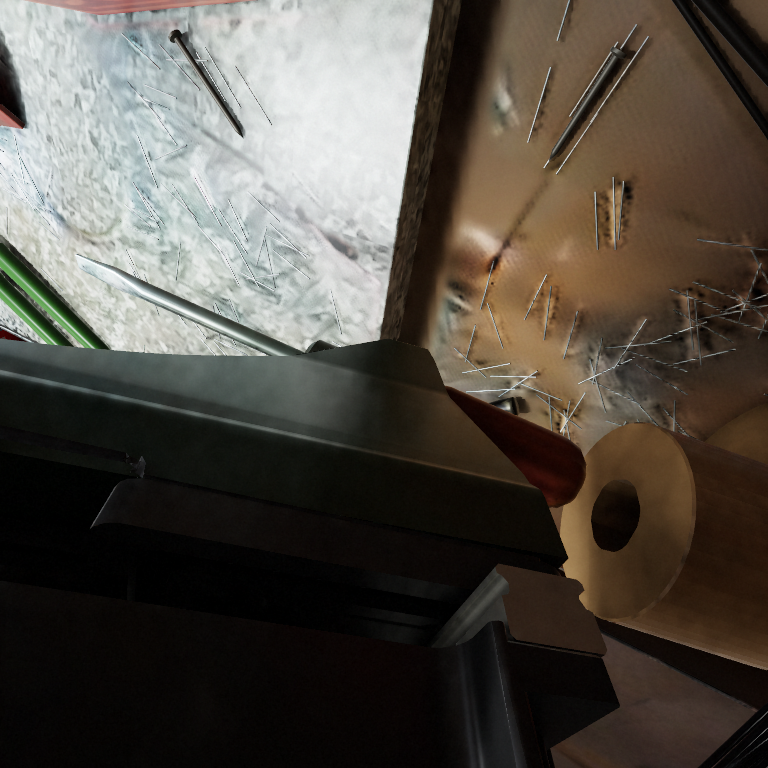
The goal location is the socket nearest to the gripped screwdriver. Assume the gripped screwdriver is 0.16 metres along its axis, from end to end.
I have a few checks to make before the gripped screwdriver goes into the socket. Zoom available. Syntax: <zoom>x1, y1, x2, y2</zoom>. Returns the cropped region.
<zoom>500, 390, 760, 650</zoom>
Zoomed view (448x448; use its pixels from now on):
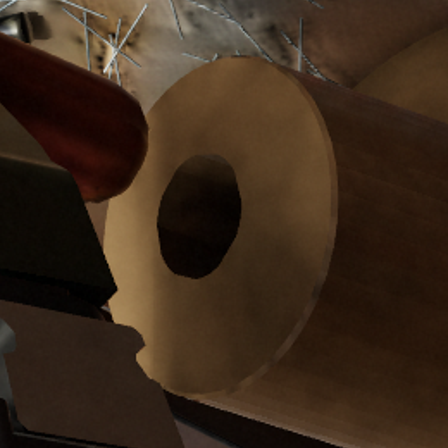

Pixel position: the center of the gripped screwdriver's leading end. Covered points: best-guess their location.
(133, 160)

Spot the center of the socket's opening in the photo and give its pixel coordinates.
(196, 214)

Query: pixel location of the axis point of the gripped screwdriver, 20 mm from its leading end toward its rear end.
(16, 108)

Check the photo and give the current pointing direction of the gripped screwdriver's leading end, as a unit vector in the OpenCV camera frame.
[0.91, 0.40, -0.08]

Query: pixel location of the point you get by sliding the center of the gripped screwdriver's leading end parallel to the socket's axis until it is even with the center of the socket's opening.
(231, 193)

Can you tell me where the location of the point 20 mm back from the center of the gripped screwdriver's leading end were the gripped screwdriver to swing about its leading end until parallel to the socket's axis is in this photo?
(18, 121)

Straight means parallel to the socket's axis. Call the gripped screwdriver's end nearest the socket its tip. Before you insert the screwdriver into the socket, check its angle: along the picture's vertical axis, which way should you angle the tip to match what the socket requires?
Up

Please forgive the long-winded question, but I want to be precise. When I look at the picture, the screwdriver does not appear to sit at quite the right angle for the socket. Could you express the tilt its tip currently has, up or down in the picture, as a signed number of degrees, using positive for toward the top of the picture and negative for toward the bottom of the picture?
-6°

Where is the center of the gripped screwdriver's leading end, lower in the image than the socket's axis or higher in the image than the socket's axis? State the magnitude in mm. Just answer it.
Higher, 5.1 mm

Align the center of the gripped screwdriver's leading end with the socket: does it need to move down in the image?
Yes

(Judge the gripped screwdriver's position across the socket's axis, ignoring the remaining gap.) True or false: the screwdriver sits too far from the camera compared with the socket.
False

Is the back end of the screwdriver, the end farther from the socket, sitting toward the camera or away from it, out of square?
Away from it
